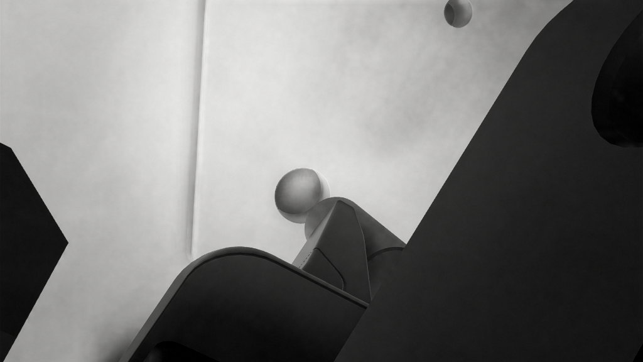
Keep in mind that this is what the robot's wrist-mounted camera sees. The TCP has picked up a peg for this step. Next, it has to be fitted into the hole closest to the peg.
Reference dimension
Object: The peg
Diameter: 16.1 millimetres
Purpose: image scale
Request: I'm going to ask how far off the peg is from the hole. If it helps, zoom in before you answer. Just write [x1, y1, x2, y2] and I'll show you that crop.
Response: [200, 140, 410, 350]
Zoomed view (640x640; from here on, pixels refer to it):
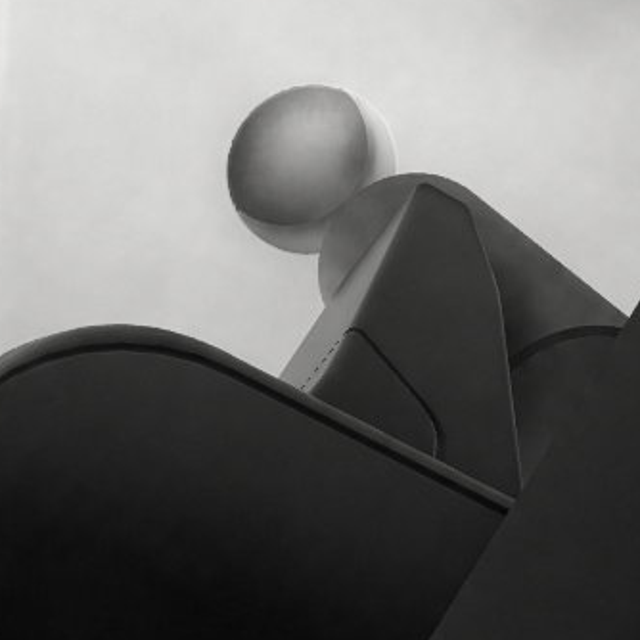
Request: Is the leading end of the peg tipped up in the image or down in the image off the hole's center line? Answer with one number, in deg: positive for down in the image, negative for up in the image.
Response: -1
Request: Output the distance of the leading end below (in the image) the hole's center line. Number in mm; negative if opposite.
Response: 2.5
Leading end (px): [411, 265]
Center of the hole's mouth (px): [312, 169]
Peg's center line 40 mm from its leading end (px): [547, 409]
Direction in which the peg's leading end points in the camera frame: [-0.21, -0.17, 0.96]
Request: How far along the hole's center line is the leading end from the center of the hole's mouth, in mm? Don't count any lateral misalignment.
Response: Unclear from nearly end-on: probably 23 to 45 mm. A side view would help.
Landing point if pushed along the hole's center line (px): [335, 193]
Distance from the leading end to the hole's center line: 3.4 mm
